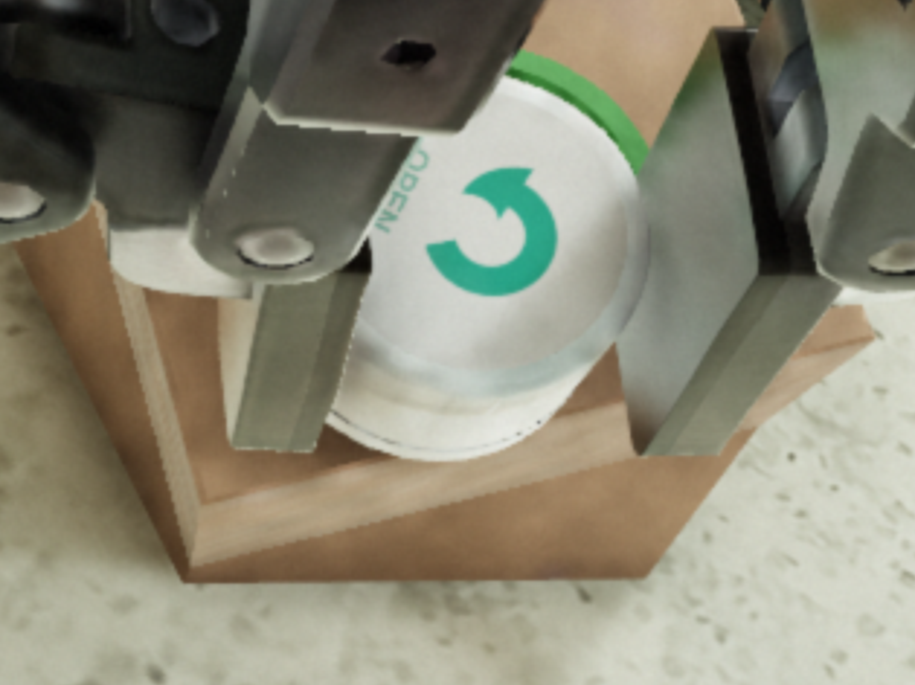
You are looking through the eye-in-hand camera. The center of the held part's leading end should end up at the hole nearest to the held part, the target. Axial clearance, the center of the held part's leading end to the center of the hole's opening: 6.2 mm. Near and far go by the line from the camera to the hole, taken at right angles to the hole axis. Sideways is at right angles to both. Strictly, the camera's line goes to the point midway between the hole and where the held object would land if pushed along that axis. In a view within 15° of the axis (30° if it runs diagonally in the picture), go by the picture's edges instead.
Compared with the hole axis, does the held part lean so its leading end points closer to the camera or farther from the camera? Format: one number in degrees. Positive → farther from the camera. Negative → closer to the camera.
-1
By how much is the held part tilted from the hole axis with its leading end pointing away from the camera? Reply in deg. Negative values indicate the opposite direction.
-1
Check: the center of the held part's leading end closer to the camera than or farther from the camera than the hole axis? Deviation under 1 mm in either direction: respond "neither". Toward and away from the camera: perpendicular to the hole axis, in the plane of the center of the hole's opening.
closer
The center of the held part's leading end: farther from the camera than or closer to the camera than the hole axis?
closer
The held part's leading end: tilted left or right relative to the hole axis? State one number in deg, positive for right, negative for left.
-1
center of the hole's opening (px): [479, 204]
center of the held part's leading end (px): [426, 306]
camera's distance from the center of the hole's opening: 19.2 cm
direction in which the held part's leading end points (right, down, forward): [0.02, 0.36, 0.93]
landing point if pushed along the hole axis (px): [417, 324]
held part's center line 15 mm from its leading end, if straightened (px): [451, 255]
